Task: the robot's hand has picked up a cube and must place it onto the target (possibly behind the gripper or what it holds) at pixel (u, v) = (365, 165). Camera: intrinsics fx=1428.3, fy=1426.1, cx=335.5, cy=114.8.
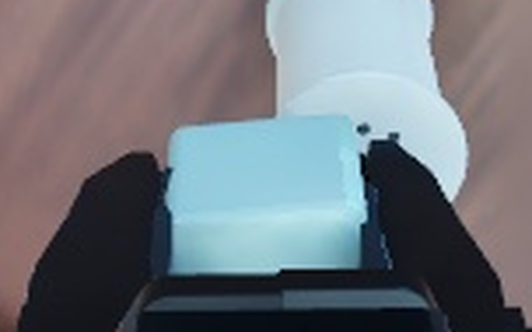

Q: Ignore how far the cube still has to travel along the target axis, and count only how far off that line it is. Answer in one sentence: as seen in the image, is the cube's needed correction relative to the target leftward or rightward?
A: Its needed correction is rightward.
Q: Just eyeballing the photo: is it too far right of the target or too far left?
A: It's too far left.
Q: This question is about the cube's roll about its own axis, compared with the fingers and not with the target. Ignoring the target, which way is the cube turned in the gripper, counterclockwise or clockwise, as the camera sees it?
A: It's turned counterclockwise in the gripper.
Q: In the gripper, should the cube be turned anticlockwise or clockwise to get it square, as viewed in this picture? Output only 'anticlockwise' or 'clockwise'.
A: clockwise
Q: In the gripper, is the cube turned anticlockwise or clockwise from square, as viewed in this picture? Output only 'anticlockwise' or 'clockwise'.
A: anticlockwise
